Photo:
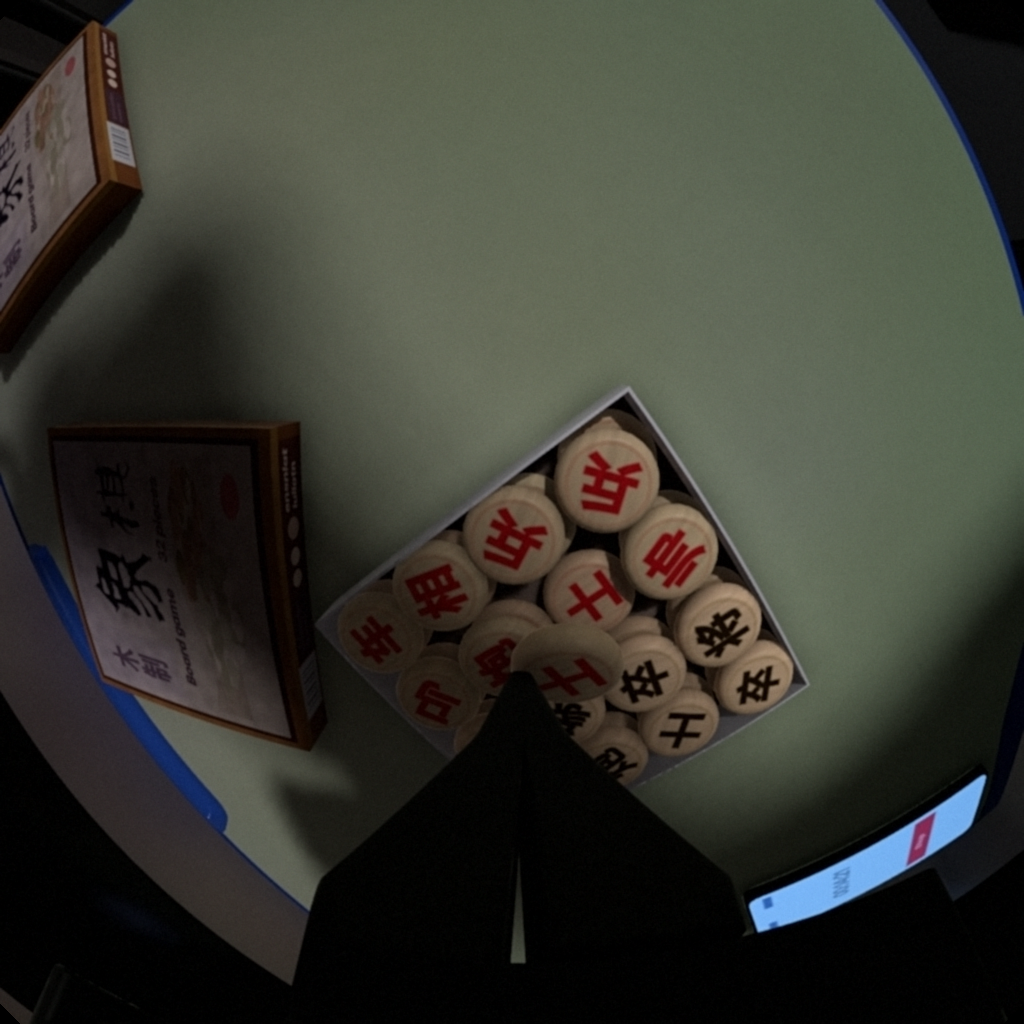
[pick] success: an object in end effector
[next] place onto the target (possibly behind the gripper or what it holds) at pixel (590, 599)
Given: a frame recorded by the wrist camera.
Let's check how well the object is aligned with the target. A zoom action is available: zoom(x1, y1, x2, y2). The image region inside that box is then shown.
zoom(440, 540, 700, 800)
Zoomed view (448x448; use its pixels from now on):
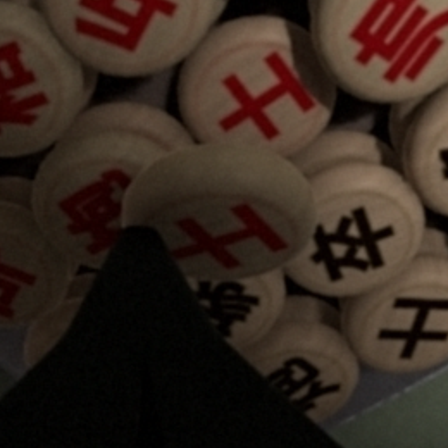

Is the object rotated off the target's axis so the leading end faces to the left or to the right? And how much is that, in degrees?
4 degrees right

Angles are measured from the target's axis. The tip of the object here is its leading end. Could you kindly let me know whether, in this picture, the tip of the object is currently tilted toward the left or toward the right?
The tip is tilted toward the right.

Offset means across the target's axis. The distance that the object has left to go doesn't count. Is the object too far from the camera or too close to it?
Too far from the camera, by 1.6 mm.

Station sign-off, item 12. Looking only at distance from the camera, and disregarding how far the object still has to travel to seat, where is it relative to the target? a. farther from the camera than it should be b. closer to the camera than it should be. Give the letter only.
a

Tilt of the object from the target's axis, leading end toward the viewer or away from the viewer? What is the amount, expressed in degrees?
21 degrees toward

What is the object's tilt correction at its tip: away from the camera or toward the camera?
The tip needs 21° away from the camera.
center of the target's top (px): (258, 102)
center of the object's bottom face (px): (219, 193)
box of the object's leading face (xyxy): [130, 136, 309, 241]
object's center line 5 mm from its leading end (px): (219, 222)
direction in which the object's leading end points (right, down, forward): [0.09, -0.61, 0.79]
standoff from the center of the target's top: 23.9 mm
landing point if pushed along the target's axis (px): (216, 116)
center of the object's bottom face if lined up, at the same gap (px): (270, 178)
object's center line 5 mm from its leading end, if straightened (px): (220, 213)
